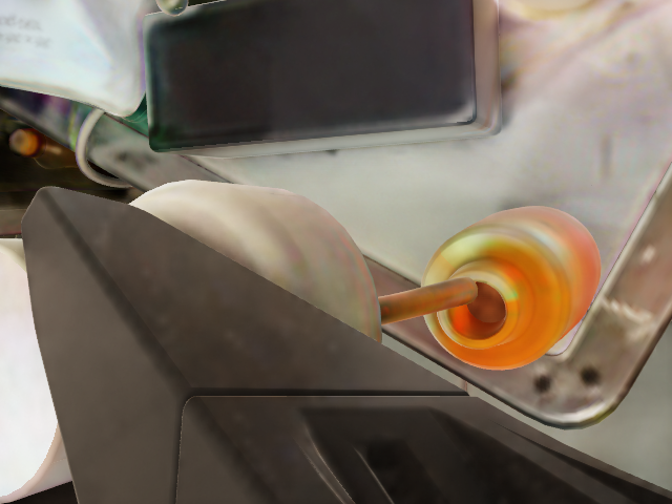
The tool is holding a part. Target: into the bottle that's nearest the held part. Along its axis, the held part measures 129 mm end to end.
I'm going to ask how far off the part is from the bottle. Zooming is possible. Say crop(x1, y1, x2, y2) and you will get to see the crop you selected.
crop(370, 190, 540, 360)
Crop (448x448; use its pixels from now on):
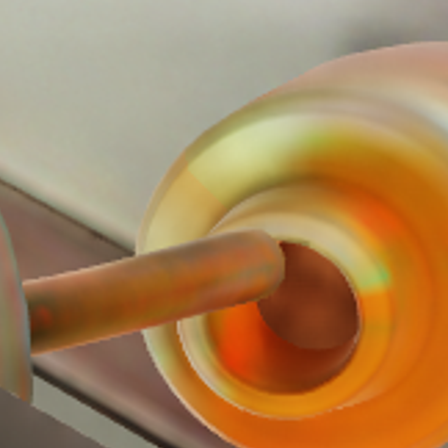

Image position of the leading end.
(253, 263)

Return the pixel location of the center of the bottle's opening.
(280, 316)

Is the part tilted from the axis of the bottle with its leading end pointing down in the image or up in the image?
down

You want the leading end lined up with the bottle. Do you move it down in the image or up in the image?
down

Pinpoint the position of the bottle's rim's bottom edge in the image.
(278, 392)

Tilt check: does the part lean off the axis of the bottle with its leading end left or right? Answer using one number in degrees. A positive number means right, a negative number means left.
5

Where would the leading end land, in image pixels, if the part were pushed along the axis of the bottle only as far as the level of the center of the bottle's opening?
(262, 258)

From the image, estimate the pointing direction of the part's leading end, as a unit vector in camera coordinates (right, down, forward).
[0.49, 0.00, 0.87]

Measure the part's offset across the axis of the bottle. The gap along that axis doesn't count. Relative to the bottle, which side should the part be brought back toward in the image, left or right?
Right

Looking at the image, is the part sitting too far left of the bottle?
Yes

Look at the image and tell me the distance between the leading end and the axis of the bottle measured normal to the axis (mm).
5.8 mm
